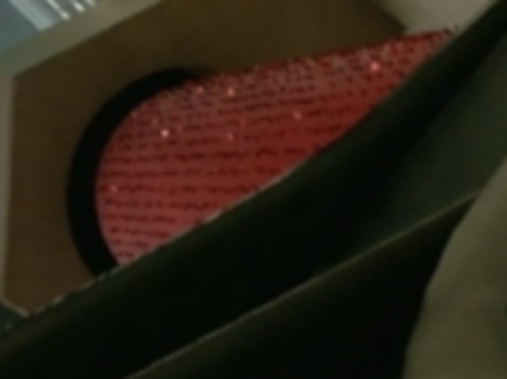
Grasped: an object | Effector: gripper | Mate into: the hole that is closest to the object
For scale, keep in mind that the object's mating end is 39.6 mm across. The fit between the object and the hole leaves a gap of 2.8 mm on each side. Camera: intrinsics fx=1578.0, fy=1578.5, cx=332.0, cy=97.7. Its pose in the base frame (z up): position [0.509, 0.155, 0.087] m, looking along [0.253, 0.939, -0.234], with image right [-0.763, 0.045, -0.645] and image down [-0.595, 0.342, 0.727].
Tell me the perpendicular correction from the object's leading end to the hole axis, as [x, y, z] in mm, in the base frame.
[0.2, -0.2, 0.7]
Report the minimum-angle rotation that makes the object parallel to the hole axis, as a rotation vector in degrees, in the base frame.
[-3, 2, -3]
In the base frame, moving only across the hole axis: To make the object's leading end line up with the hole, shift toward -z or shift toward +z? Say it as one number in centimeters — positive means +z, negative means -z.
0.07
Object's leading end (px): (200, 193)
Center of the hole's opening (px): (192, 193)
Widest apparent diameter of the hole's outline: 257 px
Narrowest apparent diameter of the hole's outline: 242 px
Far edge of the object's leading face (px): (297, 223)
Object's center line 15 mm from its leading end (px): (228, 193)
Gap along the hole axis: 0.23 cm
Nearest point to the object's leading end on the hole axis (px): (196, 194)
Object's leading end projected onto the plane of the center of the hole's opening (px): (196, 191)
